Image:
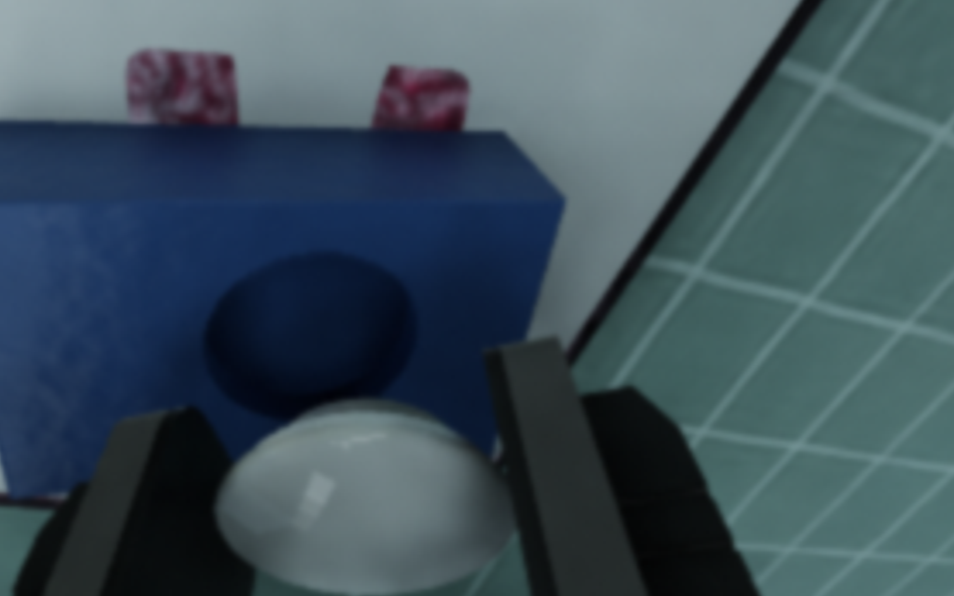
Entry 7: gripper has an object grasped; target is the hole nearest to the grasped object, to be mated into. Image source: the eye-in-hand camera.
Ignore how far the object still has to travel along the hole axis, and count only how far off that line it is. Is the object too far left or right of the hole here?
right
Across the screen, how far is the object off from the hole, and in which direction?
4 mm to the right
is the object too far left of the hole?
no
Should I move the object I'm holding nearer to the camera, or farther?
I should move it farther.
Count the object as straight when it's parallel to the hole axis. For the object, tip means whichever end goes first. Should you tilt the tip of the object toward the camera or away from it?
away
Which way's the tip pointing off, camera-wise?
Toward the camera.
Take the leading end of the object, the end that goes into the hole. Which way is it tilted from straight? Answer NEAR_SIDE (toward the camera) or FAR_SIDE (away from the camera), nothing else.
NEAR_SIDE
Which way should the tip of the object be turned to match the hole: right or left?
Left
